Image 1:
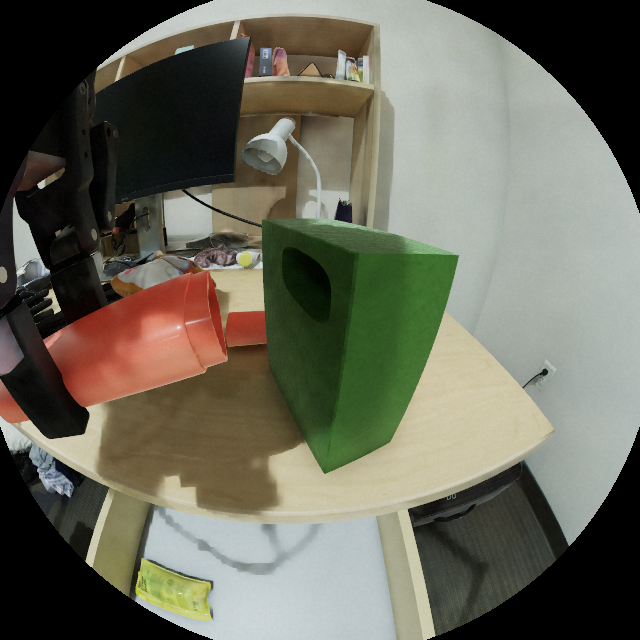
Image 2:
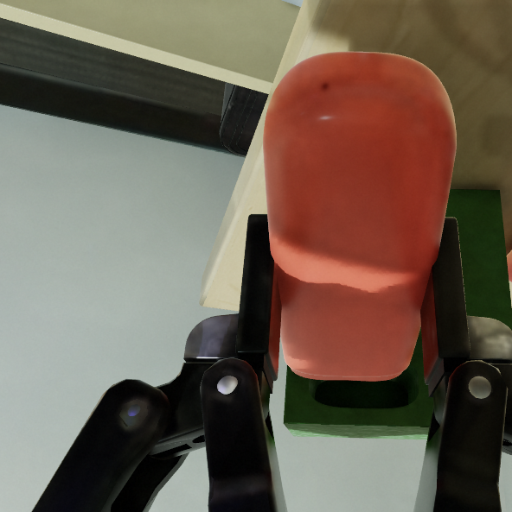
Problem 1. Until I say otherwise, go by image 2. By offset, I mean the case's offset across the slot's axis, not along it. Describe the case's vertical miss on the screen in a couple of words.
Too far up
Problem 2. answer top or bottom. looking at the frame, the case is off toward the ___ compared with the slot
top
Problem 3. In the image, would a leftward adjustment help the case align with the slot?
No
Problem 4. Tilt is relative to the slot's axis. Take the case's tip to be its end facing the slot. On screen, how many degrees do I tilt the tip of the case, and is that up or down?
9°, up
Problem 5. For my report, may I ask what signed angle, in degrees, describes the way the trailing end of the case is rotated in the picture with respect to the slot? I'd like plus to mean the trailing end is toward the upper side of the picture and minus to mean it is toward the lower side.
+9°
